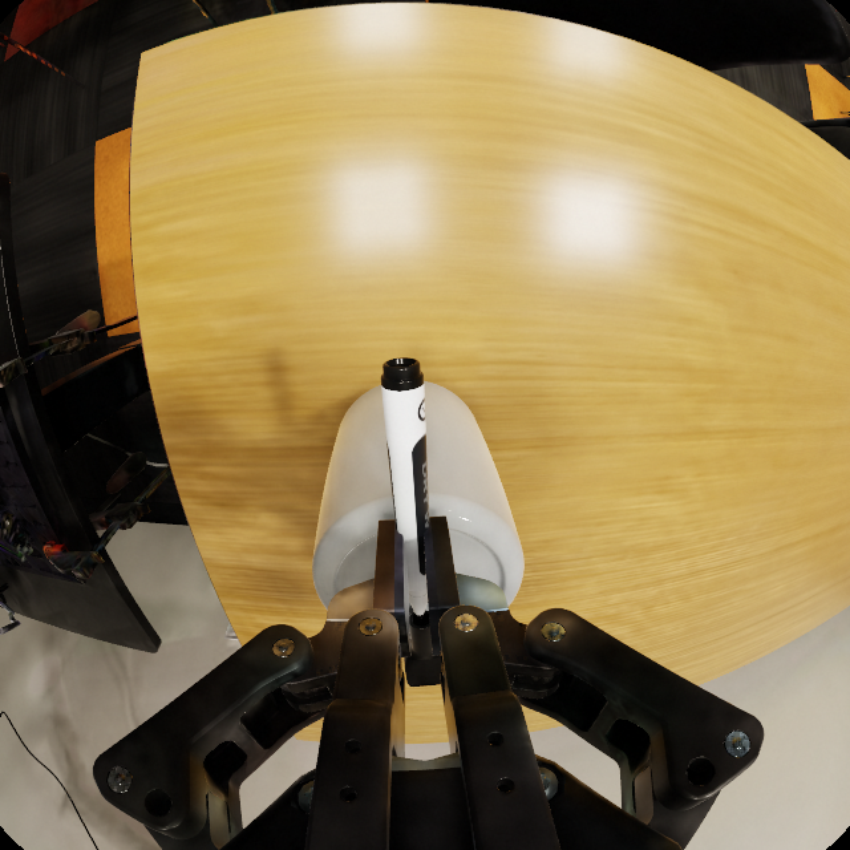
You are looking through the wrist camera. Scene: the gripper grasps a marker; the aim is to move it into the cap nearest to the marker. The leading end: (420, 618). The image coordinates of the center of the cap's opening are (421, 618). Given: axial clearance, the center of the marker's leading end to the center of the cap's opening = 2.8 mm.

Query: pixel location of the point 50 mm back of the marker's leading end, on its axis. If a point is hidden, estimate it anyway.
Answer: (411, 514)
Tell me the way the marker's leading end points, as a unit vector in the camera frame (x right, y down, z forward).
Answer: [0.04, 0.90, 0.44]
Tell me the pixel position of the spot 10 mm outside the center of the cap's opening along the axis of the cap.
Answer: (419, 601)
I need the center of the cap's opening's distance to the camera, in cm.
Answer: 15.7 cm
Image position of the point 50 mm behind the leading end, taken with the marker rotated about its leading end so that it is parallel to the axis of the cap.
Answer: (409, 510)
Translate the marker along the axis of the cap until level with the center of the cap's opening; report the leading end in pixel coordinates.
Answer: (420, 622)
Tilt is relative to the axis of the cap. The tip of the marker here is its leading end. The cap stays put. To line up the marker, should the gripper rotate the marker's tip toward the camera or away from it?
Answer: Rotate the tip 2° toward the camera.
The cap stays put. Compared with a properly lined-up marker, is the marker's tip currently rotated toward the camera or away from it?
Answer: The tip is rotated 2° away from the camera.
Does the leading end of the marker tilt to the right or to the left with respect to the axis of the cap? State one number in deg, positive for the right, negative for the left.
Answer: -1
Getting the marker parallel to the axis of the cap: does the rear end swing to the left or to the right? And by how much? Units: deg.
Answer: left, 1°
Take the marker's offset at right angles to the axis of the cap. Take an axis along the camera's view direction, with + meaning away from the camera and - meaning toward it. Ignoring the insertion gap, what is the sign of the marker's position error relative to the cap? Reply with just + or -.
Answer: -
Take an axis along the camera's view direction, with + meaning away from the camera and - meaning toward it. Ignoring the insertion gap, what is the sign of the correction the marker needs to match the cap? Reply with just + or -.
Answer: +
